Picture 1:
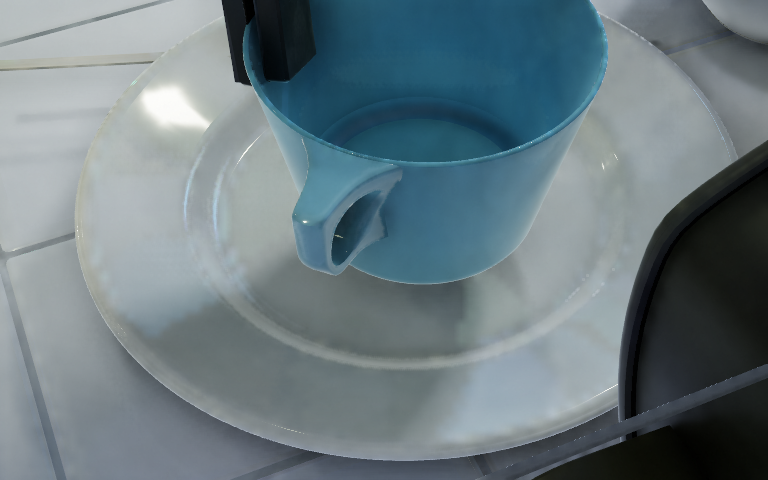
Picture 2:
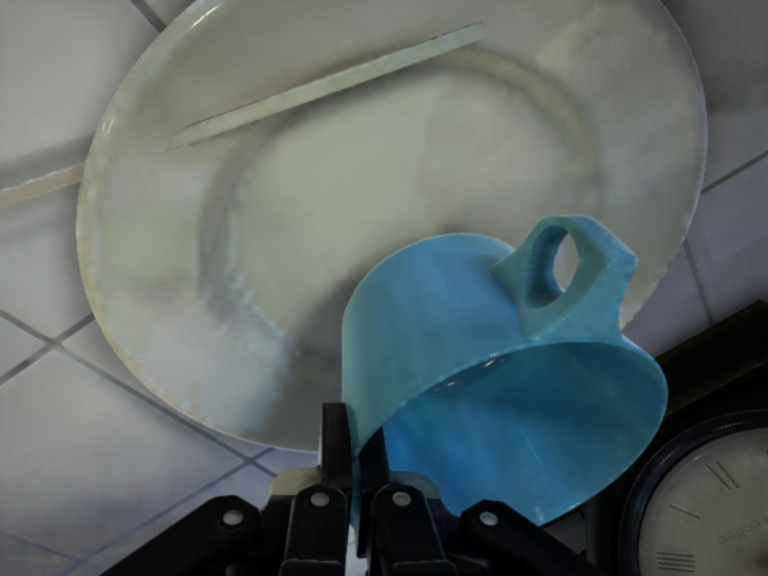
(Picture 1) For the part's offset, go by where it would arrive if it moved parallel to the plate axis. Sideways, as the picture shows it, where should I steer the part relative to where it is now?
Further left
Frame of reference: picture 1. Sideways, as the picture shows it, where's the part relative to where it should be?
Too far right
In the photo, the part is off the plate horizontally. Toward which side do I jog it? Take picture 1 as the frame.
The left side
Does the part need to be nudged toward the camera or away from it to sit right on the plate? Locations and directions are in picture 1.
Away from it
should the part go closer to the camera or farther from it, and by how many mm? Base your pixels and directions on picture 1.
farther from the camera, 18 mm
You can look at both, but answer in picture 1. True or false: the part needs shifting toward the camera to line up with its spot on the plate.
False
